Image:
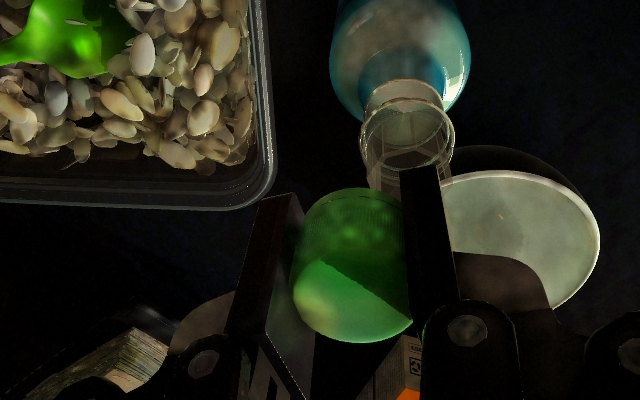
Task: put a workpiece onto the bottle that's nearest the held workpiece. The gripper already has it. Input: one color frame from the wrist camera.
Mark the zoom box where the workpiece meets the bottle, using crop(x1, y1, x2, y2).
crop(250, 130, 520, 400)
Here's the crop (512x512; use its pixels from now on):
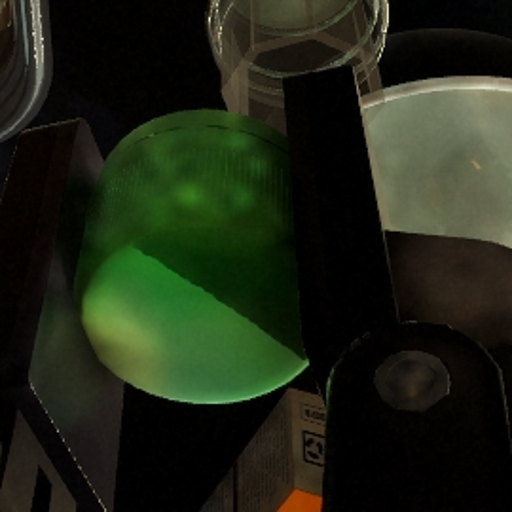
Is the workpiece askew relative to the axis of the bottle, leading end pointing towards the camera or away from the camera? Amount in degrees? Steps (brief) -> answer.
Leading end at (207, 202)
10 mm back along its center line: (203, 261)
If it were straight, that would be at (205, 267)
The difference has a component of 5.8 px towards the camera
At about 6.8 px/mm, that's 5.8 / 6.8 = 0.9 mm
Its rear end leans asin(0.9 / 10) = 5° that way, so its leading end points away from the camera
Answer: away, 5°
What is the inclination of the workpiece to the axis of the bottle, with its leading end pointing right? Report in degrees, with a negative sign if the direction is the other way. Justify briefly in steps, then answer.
Leading end at (207, 202)
10 mm back along its center line: (203, 261)
If it were straight, that would be at (205, 267)
The difference has a component of 1.5 px left
At about 9.65 px/mm, that's 1.5 / 9.65 = 0.2 mm
Its rear end leans asin(0.2 / 10) = 1° that way, so its leading end points right
Answer: +1
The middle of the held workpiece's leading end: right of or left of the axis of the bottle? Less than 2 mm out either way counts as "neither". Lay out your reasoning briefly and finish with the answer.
Leading end at (207, 202), bottle at (303, 97)
Gap along the axis ≈ 20.7 mm
Pushed straight on, it lands at (210, 94)
Its miss has a component of 92.4 px left
Scale that way ≈ 7.87 px/mm
Offset = 92.4 / 7.87 = 11.7 mm
Answer: left
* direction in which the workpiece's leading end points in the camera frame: [0.10, -0.55, 0.83]
